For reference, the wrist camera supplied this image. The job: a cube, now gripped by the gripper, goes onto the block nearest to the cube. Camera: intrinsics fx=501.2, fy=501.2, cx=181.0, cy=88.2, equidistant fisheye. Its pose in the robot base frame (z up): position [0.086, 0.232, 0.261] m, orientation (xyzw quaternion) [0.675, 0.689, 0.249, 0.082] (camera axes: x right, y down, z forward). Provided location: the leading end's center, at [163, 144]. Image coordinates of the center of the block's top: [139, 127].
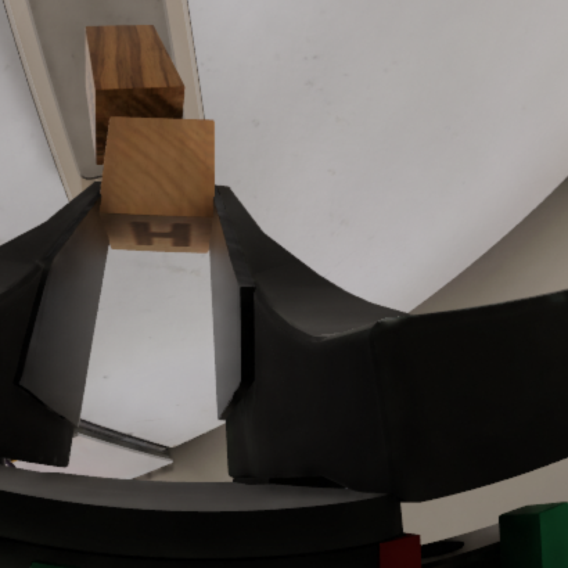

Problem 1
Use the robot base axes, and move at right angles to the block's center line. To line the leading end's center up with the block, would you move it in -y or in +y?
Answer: -y
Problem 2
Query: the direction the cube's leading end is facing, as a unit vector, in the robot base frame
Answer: [-0.44, 0.20, -0.87]
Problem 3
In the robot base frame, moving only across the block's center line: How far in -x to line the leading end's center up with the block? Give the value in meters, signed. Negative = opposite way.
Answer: -0.003
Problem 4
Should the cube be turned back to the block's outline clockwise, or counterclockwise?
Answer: clockwise
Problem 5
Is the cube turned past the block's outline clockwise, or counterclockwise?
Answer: counterclockwise
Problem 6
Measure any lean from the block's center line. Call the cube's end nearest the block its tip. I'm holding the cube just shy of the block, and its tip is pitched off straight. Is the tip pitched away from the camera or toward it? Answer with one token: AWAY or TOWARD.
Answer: TOWARD
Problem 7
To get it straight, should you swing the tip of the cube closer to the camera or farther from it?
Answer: farther
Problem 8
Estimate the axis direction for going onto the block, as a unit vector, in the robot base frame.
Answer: [0.00, 0.00, -1.00]
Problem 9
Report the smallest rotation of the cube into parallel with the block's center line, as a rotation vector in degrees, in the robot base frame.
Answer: [-12, -27, 0]
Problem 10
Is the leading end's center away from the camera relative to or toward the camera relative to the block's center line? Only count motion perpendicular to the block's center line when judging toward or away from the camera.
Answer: Toward
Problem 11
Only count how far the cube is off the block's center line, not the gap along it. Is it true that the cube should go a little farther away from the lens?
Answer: Yes
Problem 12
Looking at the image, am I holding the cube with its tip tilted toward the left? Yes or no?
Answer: No
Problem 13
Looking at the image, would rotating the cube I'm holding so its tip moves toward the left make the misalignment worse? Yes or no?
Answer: No
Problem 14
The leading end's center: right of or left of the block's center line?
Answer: Right
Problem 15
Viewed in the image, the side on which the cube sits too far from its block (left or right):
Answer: Right
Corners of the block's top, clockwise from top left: [94, 89], [186, 85], [179, 160], [95, 166]
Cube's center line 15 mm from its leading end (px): [160, 188]
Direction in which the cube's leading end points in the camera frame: [0.03, -0.80, 0.60]
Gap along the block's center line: 0.015 m
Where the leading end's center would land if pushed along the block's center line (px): [154, 119]
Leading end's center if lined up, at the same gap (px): [147, 152]
